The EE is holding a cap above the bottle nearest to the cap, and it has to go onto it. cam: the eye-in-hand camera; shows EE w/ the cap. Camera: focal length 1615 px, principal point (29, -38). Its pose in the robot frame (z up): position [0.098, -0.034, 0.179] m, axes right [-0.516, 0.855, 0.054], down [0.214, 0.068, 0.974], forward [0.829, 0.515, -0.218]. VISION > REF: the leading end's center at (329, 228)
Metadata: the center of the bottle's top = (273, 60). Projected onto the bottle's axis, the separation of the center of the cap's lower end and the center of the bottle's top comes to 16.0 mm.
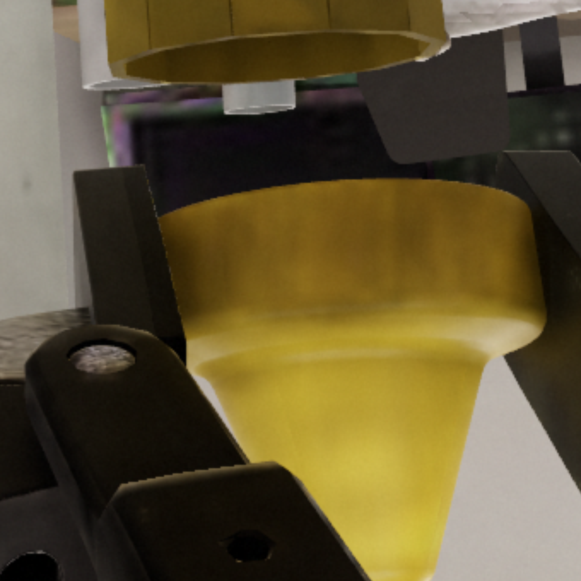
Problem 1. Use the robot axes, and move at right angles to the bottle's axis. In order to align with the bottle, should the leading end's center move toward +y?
No
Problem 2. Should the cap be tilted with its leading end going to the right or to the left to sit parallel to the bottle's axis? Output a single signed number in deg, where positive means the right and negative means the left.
+1
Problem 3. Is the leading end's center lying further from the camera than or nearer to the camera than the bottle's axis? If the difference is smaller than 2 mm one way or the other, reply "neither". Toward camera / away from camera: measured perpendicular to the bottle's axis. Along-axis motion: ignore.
Further
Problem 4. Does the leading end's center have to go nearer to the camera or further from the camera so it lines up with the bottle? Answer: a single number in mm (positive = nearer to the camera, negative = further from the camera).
+8
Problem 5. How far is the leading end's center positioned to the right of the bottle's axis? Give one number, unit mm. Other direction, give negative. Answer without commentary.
+4
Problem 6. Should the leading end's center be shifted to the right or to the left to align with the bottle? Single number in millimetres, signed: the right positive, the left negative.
-4
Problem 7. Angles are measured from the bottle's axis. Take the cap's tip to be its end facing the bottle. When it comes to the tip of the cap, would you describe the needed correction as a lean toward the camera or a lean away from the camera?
Toward
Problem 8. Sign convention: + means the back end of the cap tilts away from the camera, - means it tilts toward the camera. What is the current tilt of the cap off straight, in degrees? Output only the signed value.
-10
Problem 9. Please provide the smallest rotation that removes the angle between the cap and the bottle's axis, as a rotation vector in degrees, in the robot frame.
[-6, 8, 0]
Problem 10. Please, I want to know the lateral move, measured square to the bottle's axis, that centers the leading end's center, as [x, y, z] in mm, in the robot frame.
[-3.3, -8.1, 0.0]
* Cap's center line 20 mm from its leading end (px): (352, 438)
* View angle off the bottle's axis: 81 degrees
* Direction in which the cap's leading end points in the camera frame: [-0.03, -0.92, 0.39]
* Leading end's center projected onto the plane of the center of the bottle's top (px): (314, 68)
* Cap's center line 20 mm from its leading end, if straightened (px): (349, 438)
